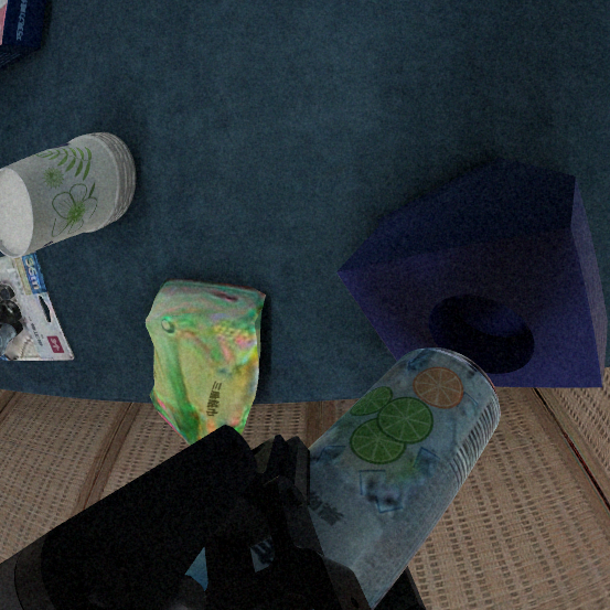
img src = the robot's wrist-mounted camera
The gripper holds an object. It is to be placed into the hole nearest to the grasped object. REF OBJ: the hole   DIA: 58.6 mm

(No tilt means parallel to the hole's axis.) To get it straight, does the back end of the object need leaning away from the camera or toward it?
Away from the camera
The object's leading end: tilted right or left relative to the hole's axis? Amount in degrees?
right, 10°
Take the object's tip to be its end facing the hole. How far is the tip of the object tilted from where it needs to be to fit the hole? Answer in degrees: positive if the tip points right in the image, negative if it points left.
+10°
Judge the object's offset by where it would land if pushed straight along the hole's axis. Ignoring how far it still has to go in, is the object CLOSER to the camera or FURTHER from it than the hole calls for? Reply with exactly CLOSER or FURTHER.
FURTHER
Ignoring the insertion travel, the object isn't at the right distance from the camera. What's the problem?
It's too far from the camera.
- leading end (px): [450, 390]
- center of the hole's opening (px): [479, 338]
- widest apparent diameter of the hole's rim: 110 px
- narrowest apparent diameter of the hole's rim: 72 px
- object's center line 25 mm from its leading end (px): [423, 425]
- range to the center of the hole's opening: 18.8 cm
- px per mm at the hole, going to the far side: 1.2
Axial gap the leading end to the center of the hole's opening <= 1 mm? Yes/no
no
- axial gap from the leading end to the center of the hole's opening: 34.0 mm
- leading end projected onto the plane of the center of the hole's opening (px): [473, 339]
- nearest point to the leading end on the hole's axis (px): [457, 389]
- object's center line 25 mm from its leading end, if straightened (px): [430, 434]
